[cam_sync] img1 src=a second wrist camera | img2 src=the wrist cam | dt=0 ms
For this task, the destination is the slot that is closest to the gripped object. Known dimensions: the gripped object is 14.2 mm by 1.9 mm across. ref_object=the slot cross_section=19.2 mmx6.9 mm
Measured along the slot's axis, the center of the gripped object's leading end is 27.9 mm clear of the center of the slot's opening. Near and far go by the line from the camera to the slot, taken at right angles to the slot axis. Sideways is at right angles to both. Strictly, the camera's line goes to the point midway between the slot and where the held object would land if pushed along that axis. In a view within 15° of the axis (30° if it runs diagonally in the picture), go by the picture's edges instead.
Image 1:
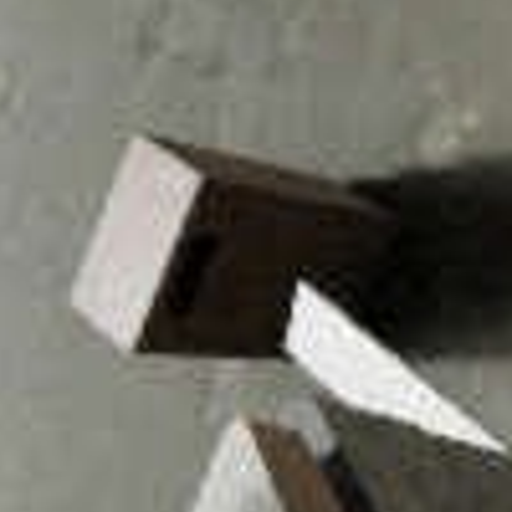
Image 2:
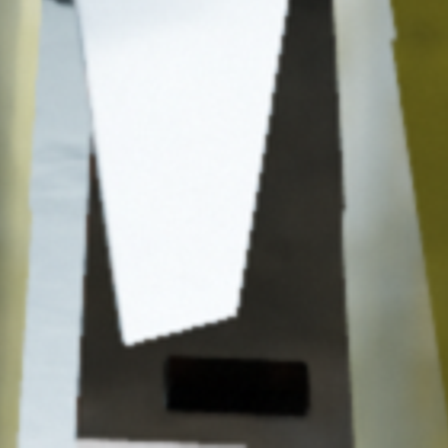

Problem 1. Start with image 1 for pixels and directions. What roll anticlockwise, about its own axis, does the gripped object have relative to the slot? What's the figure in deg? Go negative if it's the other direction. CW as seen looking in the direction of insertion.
17
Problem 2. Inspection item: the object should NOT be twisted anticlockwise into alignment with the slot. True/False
True
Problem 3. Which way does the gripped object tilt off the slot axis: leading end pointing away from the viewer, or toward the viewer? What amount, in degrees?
Away, 6 degrees
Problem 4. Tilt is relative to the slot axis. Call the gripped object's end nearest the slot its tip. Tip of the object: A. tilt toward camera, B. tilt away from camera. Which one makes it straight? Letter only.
A
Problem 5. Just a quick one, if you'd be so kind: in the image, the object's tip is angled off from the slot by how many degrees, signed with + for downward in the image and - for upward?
-4°
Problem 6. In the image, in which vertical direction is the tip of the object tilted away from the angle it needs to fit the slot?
Up
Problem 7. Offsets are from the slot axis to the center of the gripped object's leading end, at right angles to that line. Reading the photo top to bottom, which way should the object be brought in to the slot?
Toward the bottom
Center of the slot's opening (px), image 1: [189, 279]
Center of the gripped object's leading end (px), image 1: [296, 315]
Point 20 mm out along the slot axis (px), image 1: [253, 328]
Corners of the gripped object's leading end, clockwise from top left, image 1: [299, 281], [307, 280], [293, 348], [285, 350]
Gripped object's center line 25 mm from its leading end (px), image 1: [380, 387]
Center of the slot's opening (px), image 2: [235, 385]
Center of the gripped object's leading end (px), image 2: [178, 322]
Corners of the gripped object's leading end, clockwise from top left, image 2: [120, 329], [233, 298], [237, 314], [123, 345]
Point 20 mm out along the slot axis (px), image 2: [235, 344]
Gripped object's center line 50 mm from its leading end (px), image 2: [179, 243]
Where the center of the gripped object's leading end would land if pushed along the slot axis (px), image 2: [183, 381]
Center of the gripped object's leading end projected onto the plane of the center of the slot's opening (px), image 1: [203, 248]
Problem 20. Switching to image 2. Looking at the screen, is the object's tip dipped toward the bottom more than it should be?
No
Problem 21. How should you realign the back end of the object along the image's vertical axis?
Tilt it up
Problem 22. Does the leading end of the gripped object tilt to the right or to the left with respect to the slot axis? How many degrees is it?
Left, 1 degree
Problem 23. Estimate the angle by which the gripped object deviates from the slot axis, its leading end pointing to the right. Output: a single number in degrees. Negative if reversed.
-1
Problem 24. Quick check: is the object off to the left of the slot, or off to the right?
It's off to the left.
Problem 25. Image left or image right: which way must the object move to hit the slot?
Image right
